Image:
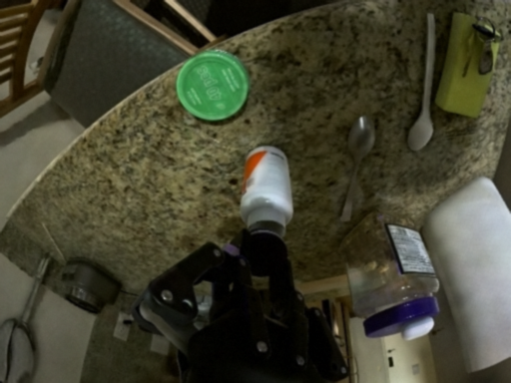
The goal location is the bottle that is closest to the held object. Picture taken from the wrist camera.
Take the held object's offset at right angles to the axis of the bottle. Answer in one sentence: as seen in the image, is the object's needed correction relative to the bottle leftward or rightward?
Its needed correction is rightward.
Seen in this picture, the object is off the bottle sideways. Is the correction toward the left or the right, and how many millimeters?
Toward the right, 4.3 mm
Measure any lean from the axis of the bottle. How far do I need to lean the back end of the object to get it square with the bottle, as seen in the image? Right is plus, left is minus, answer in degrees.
-8°
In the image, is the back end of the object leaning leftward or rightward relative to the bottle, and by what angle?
Rightward, 8°
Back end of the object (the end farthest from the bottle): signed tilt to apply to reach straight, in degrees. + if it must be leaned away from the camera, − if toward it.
29°
